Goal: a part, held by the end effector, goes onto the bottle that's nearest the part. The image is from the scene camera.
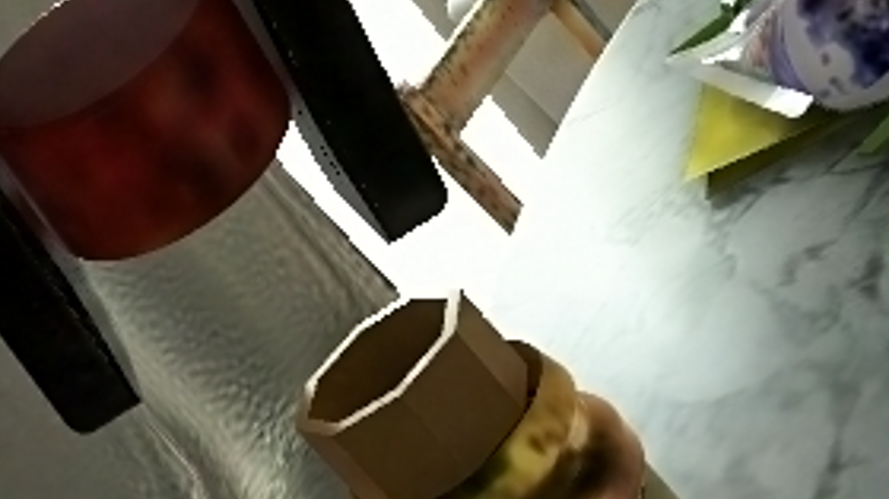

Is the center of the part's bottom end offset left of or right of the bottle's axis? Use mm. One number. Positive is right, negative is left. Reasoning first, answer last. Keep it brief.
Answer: Bottom at [170, 164], bottle at [377, 358]
Gap along the axis ≈ 25.4 mm
Pushed straight on, it lands at [351, 365]
Its miss has a component of 23.5 px left
Scale that way ≈ 10.94 px/mm
Offset = 23.5 / 10.94 = 2.1 mm
So: -2.1
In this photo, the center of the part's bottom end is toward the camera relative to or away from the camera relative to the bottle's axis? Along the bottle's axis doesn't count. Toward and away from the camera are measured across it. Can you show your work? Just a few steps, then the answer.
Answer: Bottom at [170, 164], bottle at [377, 358]
Gap along the axis ≈ 25.4 mm
Pushed straight on, it lands at [351, 365]
Its miss has a component of 12.0 px away from the camera
Scale that way ≈ 3.92 px/mm
Offset = 12.0 / 3.92 = 3.1 mm
So: Away
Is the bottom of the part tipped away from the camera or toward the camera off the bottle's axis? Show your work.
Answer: If it were straight, the part would be seen about 79° from end-on
It's seen about 62° from end-on
Its back end leans 79 - 62 = 17° toward the camera, so its bottom points away from the camera
So: Away
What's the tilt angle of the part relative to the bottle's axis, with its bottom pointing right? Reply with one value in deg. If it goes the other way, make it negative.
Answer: -7
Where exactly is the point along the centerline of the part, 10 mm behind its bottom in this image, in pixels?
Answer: [111, 78]
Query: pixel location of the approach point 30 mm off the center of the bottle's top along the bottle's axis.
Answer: [158, 113]
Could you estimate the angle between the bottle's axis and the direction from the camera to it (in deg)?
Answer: 69 degrees
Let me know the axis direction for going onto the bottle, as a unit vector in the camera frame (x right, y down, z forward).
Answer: [0.64, 0.72, 0.26]
